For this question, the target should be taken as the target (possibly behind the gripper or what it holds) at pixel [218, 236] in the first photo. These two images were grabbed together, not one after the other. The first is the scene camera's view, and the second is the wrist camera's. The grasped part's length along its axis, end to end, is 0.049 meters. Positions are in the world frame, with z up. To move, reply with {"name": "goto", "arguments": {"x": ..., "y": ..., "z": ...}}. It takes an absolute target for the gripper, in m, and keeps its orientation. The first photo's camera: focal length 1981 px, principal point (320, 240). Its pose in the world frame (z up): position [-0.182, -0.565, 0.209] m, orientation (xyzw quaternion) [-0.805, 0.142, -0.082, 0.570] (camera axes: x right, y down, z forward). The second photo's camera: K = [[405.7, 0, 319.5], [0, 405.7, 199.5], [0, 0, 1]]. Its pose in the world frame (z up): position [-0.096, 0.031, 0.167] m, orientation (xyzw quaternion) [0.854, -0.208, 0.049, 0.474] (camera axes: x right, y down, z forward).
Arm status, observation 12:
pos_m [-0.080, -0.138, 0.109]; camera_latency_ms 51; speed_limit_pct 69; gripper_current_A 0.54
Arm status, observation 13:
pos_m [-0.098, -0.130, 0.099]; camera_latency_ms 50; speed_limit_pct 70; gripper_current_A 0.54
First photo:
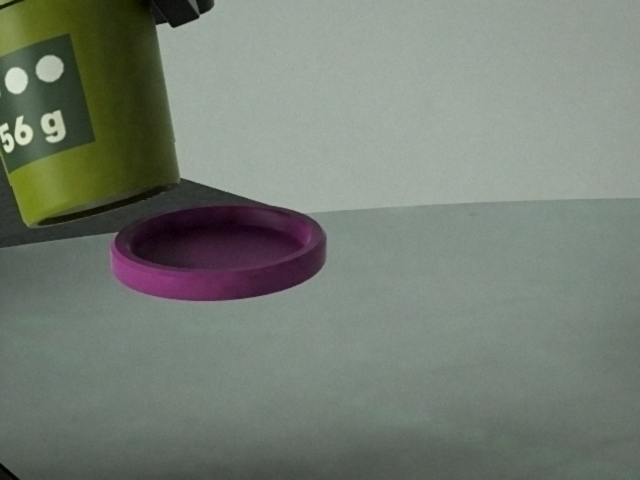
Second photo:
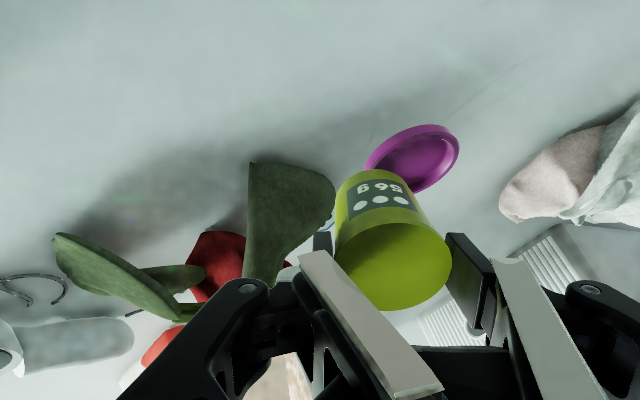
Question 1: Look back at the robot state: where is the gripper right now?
[-0.098, -0.130, 0.099]
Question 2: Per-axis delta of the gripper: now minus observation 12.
[-0.018, 0.008, -0.010]
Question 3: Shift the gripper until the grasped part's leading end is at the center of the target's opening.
{"name": "goto", "arguments": {"x": -0.073, "y": -0.134, "z": 0.089}}
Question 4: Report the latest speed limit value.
70%
